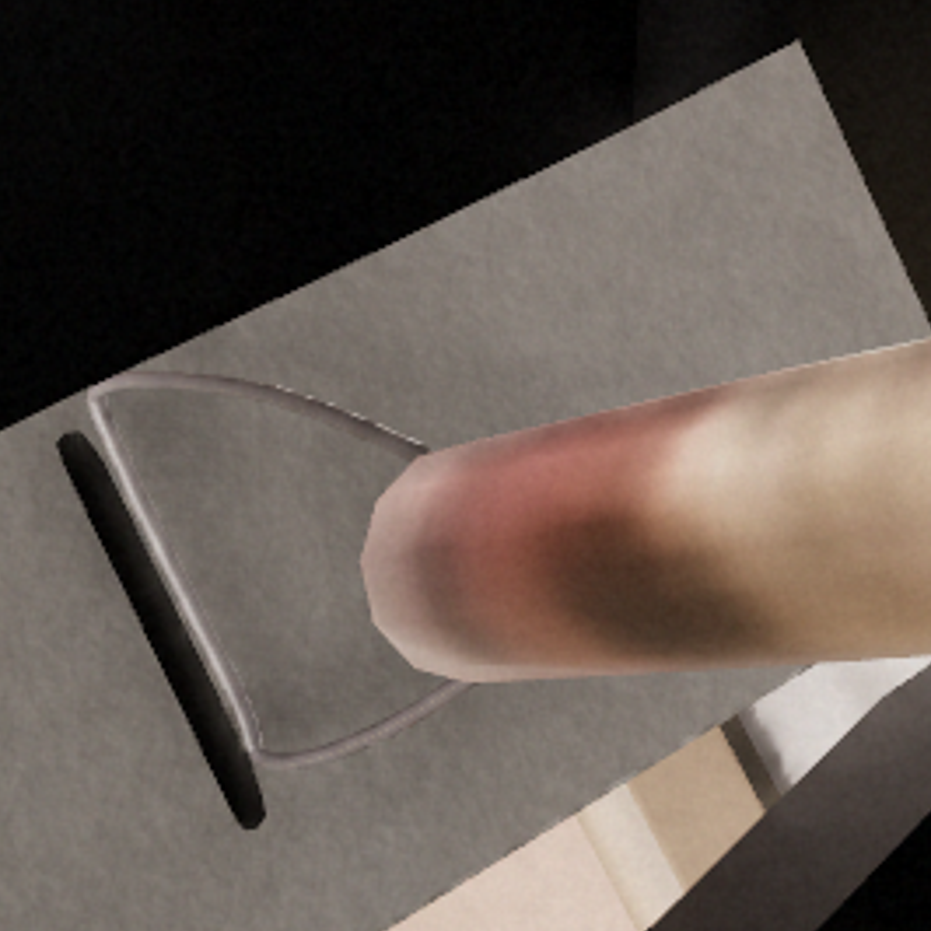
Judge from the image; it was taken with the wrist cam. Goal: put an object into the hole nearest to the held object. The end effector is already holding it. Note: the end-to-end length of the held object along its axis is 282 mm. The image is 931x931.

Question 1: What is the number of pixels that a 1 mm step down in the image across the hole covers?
11.8
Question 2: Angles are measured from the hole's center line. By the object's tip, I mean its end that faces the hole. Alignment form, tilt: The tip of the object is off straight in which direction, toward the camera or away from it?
The tip is off straight by 6° toward the camera.
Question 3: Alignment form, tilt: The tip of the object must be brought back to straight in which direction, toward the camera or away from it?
The tip must be brought back 6° away from the camera.
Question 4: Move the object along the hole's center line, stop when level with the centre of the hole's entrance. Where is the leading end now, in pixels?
x=164, y=583
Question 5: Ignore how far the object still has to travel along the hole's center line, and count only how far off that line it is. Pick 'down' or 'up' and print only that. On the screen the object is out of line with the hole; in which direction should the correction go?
down
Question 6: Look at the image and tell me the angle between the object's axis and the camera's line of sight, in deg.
22 degrees
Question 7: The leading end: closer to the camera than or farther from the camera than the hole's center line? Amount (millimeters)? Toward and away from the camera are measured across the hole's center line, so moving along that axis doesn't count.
Farther, 1.4 mm
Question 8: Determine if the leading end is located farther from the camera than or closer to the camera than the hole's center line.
Farther
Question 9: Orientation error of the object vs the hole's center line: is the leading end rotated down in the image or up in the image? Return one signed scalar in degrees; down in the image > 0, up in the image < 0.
-6
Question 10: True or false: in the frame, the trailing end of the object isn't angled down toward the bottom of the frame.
False
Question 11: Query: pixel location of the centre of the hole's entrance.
x=164, y=628
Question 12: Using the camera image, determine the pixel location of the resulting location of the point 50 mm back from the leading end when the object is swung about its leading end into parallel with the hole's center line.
x=359, y=495
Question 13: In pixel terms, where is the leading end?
x=173, y=579
